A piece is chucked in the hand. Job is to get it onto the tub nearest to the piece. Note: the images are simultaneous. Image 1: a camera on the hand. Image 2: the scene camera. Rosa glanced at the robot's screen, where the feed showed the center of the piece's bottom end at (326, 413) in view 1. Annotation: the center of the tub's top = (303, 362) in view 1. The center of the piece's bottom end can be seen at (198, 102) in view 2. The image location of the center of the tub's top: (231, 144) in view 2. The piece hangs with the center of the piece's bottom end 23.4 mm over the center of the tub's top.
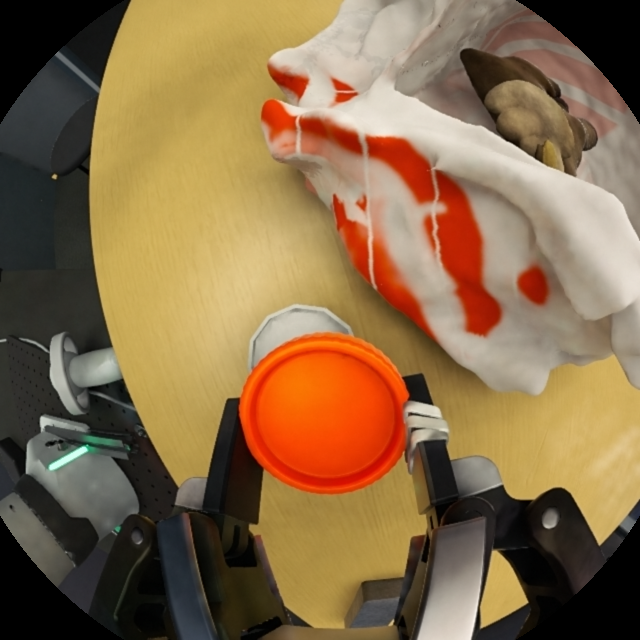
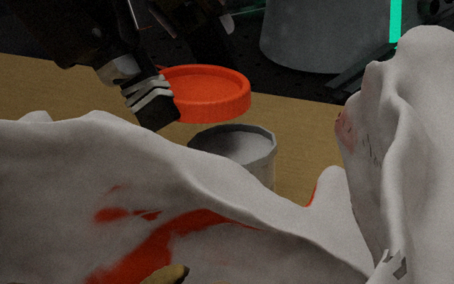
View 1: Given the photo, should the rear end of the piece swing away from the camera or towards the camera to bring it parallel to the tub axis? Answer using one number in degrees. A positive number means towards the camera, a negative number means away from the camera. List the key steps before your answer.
If it were straight, the piece would be seen about 24° from end-on
It's seen about 23° from end-on
Its rear end leans 24 - 23 = 1° towards the camera, so its leading end points away from the camera
Answer: -1

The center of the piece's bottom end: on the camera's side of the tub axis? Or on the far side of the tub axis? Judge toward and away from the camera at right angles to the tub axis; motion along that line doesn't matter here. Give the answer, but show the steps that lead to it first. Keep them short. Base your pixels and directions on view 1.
View 1: leading end at (326, 413), tub at (303, 362)
View 2: leading end at (198, 102), tub at (231, 144)
Let g be the gap along the axis, d the offset away from view 1's camera, and s the offset to the right in view 1
s ≈ 10.1 mm
In view 1 it looks 13.0 mm out along the axis: 0.24 g + 0.95 d - 0.21 s = 13.0
In view 2 it looks 22.1 mm out along the axis: 0.88 g + 0.4 d - 0.25 s = 22.1
Solving: g = 23.4 mm, d = 10.0 mm
Answer: far side

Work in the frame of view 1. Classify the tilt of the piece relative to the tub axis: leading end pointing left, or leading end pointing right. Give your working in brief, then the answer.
Leading end at (326, 413)
10 mm back along its center line: (322, 426)
If it were straight, that would be at (326, 428)
The difference has a component of 4.2 px left
At about 3.61 px/mm, that's 4.2 / 3.61 = 1.2 mm
Its rear end leans asin(1.2 / 10) = 7° that way, so its leading end points right
Answer: right
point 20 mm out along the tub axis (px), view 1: (298, 376)
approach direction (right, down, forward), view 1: [0.01, -0.06, 1.00]
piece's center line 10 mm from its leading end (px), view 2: (198, 83)
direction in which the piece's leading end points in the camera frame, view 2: [-0.02, 0.90, 0.43]
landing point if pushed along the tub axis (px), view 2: (203, 143)
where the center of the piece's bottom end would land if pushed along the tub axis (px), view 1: (325, 389)

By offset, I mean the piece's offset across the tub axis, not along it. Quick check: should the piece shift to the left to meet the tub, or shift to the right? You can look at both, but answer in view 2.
It should shift to the right.

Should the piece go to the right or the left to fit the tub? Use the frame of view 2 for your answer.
It should go to the right.
